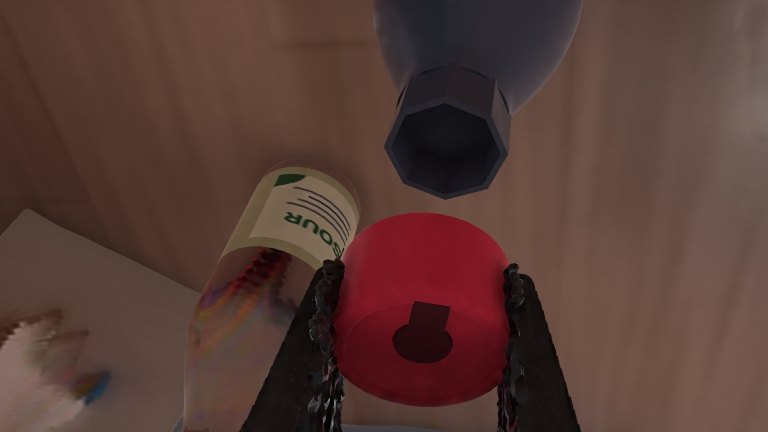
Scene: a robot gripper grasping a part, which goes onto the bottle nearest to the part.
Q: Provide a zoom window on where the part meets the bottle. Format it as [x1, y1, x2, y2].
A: [240, 40, 610, 410]
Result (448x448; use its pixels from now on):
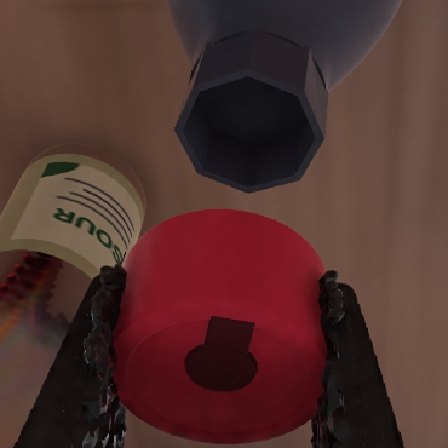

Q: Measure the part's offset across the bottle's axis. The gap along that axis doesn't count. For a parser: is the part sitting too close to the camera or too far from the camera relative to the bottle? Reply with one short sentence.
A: It is too far from the camera.

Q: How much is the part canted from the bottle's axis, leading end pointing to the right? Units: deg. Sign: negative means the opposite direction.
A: -5

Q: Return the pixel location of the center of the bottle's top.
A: (248, 134)

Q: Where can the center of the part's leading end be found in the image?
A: (224, 284)

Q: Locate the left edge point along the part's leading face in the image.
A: (123, 270)

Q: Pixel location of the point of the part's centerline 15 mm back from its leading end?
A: (218, 360)

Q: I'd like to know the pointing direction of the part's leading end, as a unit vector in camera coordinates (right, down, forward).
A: [0.10, -0.66, 0.75]

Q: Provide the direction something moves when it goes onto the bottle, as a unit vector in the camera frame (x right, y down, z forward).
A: [0.18, -0.64, 0.75]

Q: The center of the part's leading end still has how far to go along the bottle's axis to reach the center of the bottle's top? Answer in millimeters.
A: 31 mm

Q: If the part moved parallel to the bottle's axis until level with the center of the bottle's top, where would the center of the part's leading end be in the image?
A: (247, 167)

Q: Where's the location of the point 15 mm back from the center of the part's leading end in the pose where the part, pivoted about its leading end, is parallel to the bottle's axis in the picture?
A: (210, 357)
